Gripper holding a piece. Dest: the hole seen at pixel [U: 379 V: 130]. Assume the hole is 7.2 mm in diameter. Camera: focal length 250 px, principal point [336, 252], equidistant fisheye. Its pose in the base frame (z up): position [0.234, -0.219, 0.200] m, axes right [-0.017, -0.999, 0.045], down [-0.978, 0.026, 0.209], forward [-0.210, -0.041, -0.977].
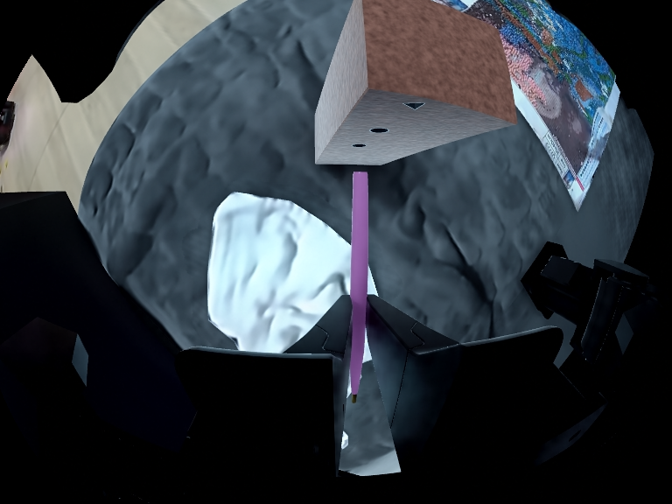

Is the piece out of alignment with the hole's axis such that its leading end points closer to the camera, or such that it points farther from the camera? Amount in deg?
6 deg closer
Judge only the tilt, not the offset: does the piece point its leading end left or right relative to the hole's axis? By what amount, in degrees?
1 deg right
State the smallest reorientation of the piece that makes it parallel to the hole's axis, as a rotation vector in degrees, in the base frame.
[0, 6, 0]
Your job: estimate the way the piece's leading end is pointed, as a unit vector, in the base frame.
[0.99, 0.00, 0.11]
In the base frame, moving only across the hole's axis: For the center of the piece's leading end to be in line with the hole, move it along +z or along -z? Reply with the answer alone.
-z
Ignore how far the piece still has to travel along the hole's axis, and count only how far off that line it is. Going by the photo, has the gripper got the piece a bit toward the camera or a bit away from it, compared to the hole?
A bit toward the camera, 8 mm.
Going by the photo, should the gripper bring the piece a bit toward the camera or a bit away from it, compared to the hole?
A bit away from the camera, 8 mm.
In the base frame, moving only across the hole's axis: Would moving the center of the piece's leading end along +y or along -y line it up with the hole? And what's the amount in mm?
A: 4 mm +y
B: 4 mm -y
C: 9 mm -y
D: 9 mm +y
C
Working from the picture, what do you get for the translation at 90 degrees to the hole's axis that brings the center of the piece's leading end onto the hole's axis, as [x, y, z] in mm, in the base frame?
[0.0, -9.0, -6.7]
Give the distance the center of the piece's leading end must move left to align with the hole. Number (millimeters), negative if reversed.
-8
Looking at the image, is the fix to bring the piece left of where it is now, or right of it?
The fix is to bring it right.
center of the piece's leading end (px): [360, 171]
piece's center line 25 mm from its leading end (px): [359, 237]
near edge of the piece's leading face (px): [360, 171]
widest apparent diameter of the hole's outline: 18 px
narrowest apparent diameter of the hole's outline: 5 px
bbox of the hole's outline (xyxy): [370, 128, 388, 132]
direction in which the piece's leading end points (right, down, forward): [-0.01, -0.95, -0.31]
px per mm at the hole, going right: 2.5
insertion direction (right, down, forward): [-0.01, -0.98, -0.21]
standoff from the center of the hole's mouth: 18 mm
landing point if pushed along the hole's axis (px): [359, 124]
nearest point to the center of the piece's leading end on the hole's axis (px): [380, 174]
